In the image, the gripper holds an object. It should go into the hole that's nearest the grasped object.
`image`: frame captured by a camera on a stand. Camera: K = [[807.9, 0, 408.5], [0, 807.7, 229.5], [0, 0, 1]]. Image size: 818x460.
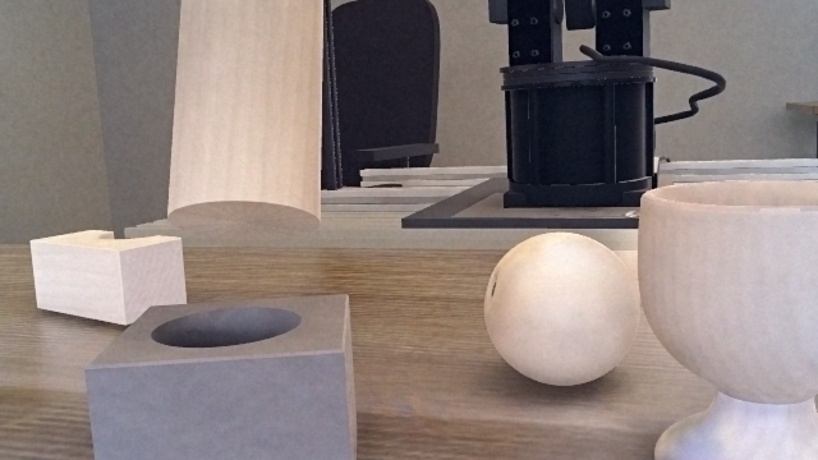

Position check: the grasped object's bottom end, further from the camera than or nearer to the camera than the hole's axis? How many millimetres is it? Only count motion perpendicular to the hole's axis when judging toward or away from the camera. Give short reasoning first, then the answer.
Lower end at (245, 222), hole at (227, 325)
Gap along the axis ≈ 22.5 mm
Pushed straight in, it lands at (254, 330)
Its miss has a component of 8.0 px nearer to the camera
Scale that way ≈ 1.23 px/mm
Offset = 8.0 / 1.23 = 6.5 mm
Answer: 6.5 mm nearer
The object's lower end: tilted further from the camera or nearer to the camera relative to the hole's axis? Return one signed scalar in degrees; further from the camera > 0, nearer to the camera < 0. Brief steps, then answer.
If it were straight, the object would be seen about 82° from end-on
It's seen about 105° from end-on
Its top leans 105 - 82 = 23° further from the camera, so its lower end points nearer to the camera
Answer: -23
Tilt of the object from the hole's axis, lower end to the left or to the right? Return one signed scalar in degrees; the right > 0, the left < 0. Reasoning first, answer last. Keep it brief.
Lower end at (245, 222)
30 mm back along its center line: (249, 84)
If it were straight, that would be at (232, 70)
The difference has a component of 17.5 px to the right
At about 5.02 px/mm, that's 17.5 / 5.02 = 3.5 mm
Its top leans asin(3.5 / 30) = 7° that way, so its lower end points to the left
Answer: -7
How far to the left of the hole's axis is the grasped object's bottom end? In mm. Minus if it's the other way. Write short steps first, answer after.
Lower end at (245, 222), hole at (227, 325)
Gap along the axis ≈ 22.5 mm
Pushed straight in, it lands at (254, 330)
Its miss has a component of 25.9 px to the right
Scale that way ≈ 4.91 px/mm
Offset = 25.9 / 4.91 = 5.3 mm
Answer: -5.3
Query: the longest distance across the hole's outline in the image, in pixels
151
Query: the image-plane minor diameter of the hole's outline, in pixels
37
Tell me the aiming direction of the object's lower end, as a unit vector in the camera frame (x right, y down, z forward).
[0.02, 0.97, -0.25]
